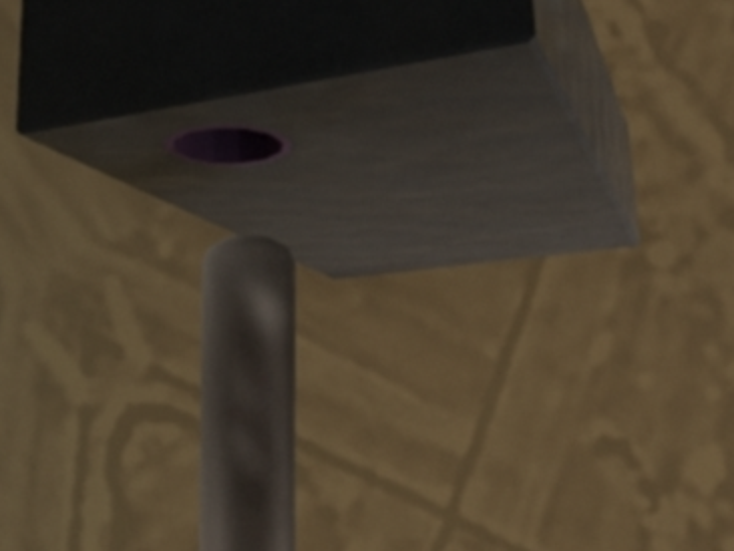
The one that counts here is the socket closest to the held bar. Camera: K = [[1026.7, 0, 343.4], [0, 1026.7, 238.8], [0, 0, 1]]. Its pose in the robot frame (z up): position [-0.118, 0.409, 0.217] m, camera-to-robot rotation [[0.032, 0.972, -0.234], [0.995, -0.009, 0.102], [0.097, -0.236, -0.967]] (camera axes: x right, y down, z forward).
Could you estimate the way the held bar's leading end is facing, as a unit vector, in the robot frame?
[-0.99, 0.00, 0.12]
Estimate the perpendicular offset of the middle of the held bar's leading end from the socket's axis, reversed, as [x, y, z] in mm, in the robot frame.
[0.0, -2.4, 2.6]
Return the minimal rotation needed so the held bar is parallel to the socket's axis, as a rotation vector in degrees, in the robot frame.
[0, -7, 0]
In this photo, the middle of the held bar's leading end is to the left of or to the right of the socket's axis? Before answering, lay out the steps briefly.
Leading end at (247, 234), socket at (228, 146)
Gap along the axis ≈ 11.1 mm
Pushed straight in, it lands at (247, 153)
Its miss has a component of 18.7 px to the right
Scale that way ≈ 7.66 px/mm
Offset = 18.7 / 7.66 = 2.4 mm
Answer: right
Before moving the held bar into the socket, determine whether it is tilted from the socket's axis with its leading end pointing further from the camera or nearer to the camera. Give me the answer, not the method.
nearer
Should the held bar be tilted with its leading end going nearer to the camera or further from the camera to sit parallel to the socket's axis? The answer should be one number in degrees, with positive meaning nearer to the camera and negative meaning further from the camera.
-7
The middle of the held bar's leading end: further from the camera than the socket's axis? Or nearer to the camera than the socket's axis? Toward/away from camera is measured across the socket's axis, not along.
further
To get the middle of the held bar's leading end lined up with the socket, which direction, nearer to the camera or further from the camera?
nearer
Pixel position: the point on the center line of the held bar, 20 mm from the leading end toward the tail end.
(248, 390)
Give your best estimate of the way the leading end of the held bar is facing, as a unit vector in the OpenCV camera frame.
[-0.02, -0.99, 0.12]
